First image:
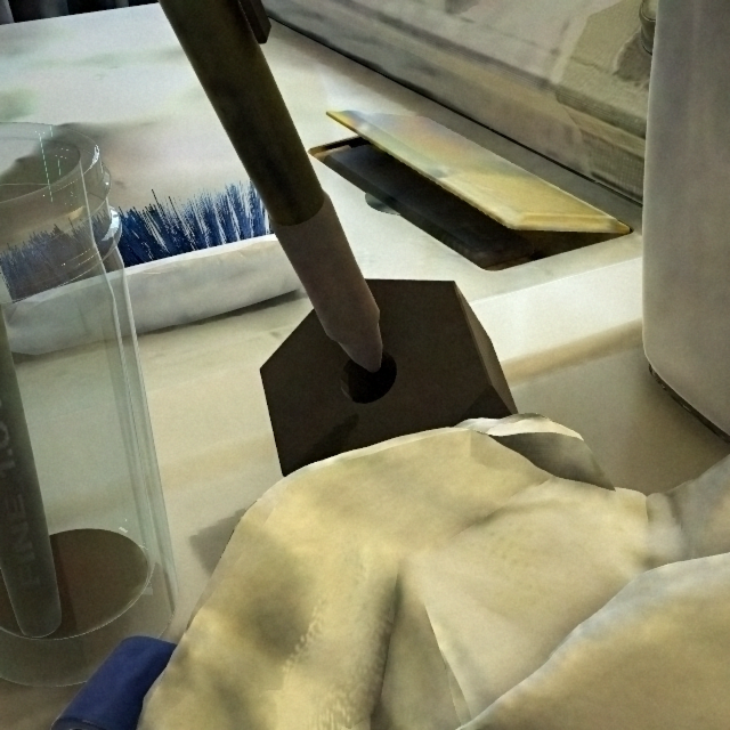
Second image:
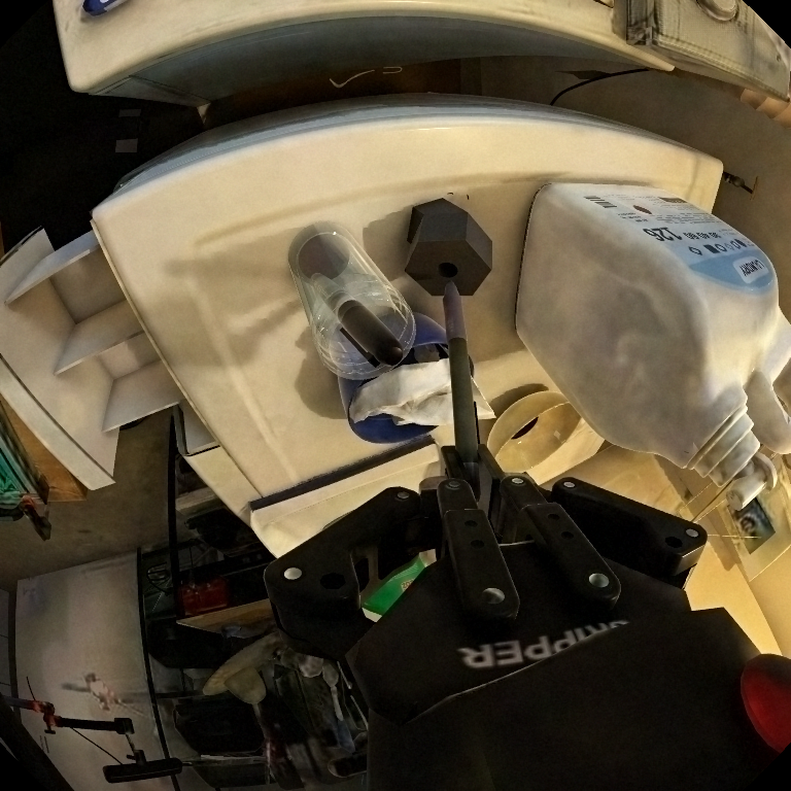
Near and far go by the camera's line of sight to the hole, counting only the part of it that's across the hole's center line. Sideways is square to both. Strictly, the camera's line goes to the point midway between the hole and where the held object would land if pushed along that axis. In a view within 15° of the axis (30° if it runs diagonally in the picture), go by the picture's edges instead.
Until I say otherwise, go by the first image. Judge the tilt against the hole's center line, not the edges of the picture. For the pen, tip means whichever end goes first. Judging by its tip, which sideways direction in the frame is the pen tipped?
Left
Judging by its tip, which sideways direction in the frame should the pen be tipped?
Right
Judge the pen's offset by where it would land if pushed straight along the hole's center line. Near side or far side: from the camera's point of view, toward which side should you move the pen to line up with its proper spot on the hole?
Far side
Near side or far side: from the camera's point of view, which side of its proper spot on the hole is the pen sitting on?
Near side
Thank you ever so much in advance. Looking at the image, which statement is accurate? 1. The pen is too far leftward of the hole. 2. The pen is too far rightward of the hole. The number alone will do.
2
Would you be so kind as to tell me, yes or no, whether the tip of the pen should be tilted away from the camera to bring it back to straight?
Yes
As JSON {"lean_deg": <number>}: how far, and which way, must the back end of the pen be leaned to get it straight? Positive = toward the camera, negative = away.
{"lean_deg": 3}
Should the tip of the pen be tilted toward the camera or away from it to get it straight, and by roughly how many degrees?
Away from the camera, 3°
